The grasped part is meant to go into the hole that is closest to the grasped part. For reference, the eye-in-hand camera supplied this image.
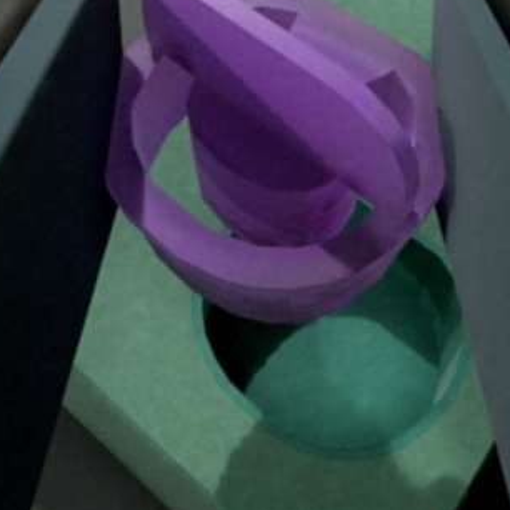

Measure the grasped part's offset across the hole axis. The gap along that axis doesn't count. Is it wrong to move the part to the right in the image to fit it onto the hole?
No

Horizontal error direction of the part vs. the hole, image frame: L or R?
L

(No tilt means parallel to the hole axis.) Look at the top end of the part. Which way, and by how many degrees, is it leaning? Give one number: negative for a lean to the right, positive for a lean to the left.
+4°

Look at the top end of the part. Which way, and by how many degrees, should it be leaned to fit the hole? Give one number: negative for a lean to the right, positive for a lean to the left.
-4°

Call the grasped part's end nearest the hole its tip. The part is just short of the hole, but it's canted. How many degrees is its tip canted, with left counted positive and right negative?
-4°
